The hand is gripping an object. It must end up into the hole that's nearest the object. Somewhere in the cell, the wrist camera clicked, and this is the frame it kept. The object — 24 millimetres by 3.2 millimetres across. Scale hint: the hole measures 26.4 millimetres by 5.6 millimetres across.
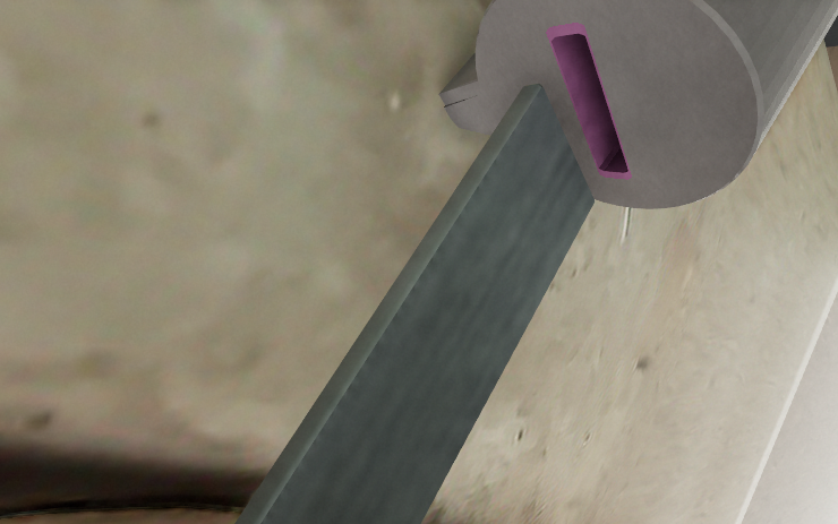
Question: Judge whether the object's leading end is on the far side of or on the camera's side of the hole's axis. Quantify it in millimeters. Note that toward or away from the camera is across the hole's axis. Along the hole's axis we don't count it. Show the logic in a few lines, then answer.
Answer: Leading end at [563, 147], hole at [592, 111]
Gap along the axis ≈ 9.5 mm
Pushed straight in, it lands at [595, 104]
Its miss has a component of 7.0 px towards the camera
Scale that way ≈ 4.68 px/mm
Offset = 7.0 / 4.68 = 1.5 mm
Answer: 1.5 mm to the camera's side
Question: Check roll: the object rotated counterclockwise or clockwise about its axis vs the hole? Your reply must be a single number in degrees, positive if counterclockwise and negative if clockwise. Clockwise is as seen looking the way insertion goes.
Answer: 1
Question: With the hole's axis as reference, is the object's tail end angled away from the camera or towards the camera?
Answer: Towards
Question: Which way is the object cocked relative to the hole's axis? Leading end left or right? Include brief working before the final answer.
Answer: Leading end at [563, 147]
50 mm back along its center line: [382, 452]
If it were straight, that would be at [353, 429]
The difference has a component of 36.2 px right
At about 8.27 px/mm, that's 36.2 / 8.27 = 4.4 mm
Its tail end leans asin(4.4 / 50) = 5° that way, so its leading end points left
Answer: Left
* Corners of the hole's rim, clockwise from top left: [549, 37], [584, 32], [629, 173], [599, 170]
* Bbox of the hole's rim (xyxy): [549, 32, 629, 173]
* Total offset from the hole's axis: 1.5 mm
